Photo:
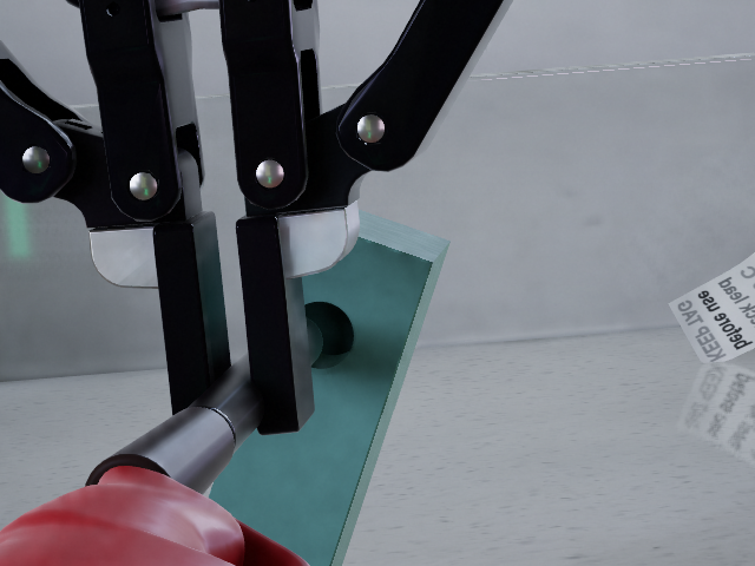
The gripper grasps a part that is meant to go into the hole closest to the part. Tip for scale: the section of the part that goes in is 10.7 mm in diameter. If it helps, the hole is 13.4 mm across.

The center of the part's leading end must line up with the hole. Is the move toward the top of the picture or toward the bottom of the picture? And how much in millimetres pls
Up, 1 mm
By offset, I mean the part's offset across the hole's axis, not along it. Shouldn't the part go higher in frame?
Yes
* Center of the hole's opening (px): [320, 335]
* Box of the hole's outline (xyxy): [286, 301, 353, 368]
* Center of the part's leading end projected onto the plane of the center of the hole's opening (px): [299, 338]
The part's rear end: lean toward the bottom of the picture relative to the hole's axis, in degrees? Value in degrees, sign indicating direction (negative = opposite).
0
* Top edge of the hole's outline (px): [320, 301]
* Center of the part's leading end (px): [297, 340]
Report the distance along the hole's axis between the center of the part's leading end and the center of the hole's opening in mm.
Unclear from nearly end-on: roughly 0 to 31 mm. A look from the side would help.
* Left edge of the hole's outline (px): [286, 334]
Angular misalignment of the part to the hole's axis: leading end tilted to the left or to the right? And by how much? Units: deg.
0°
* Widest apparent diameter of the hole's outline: 68 px
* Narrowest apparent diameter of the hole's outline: 66 px
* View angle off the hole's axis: 12°
